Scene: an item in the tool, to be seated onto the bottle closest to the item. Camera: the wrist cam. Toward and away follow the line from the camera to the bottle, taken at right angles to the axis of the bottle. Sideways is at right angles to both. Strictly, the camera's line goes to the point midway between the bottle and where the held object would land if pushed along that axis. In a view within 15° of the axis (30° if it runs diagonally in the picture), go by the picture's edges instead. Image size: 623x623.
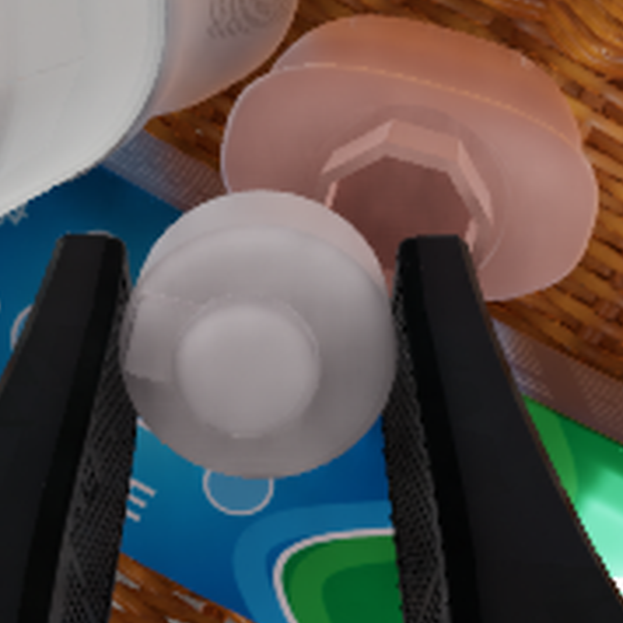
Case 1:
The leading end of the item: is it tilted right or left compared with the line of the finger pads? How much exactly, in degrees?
1 degree right

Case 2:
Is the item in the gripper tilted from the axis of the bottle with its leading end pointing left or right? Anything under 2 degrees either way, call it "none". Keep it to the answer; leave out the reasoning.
Left

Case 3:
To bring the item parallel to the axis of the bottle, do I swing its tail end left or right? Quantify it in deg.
8 degrees left

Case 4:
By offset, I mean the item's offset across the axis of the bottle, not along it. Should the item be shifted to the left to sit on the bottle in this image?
No

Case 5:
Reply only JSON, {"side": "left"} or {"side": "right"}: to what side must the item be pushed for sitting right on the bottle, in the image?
{"side": "right"}

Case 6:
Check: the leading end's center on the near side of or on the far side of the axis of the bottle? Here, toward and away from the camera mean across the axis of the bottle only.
Far side

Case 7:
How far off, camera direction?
10 mm too far from the camera.

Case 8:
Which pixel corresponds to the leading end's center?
[262, 307]

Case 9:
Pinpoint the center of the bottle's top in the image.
[395, 236]

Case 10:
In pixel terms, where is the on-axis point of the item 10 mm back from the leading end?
[259, 342]

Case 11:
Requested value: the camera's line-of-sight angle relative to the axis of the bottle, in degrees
16

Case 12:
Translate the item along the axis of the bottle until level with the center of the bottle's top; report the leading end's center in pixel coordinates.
[273, 287]

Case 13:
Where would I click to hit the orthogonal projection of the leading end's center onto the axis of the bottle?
[391, 254]

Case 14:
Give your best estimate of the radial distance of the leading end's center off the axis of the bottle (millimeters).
14
